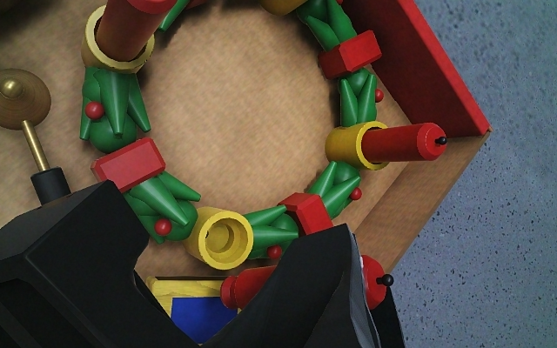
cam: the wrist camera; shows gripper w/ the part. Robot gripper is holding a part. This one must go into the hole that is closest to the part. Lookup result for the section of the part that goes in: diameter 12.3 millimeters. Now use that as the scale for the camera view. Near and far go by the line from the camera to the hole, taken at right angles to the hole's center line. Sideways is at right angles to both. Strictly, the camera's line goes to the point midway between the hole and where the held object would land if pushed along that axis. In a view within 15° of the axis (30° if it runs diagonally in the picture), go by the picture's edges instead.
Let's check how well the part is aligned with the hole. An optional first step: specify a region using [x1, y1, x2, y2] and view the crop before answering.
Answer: [140, 118, 370, 348]
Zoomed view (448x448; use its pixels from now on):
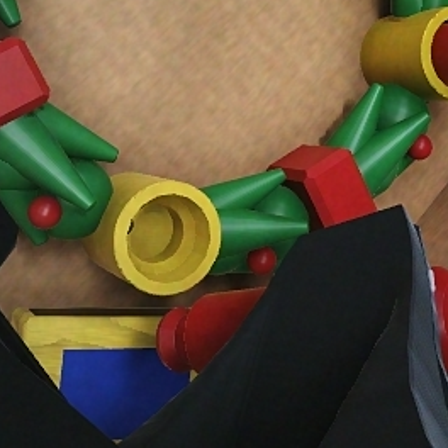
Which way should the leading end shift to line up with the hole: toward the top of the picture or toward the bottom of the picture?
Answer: Up
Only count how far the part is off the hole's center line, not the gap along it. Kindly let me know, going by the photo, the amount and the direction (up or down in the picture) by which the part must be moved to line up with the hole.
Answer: Up, 17 mm
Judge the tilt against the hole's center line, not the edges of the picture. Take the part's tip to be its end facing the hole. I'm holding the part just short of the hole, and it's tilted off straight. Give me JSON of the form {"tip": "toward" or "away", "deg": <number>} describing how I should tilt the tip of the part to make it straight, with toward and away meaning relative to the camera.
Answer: {"tip": "away", "deg": 16}
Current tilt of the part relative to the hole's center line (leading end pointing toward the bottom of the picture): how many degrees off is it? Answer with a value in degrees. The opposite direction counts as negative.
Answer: +24
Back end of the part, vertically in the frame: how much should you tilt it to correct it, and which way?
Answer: 24°, down
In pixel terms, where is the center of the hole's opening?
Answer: (169, 238)
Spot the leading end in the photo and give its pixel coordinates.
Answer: (175, 340)
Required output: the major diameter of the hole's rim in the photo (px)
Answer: 90
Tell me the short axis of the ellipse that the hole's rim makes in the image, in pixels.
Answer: 81
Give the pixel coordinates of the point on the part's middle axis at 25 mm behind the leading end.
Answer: (277, 332)
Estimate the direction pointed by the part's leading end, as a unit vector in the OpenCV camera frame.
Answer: [-0.78, 0.22, 0.59]
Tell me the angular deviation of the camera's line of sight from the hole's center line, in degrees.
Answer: 22
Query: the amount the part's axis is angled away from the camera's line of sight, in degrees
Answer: 45
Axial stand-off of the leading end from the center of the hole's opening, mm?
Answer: 14 mm
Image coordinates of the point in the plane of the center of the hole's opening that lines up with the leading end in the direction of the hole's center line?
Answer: (151, 324)
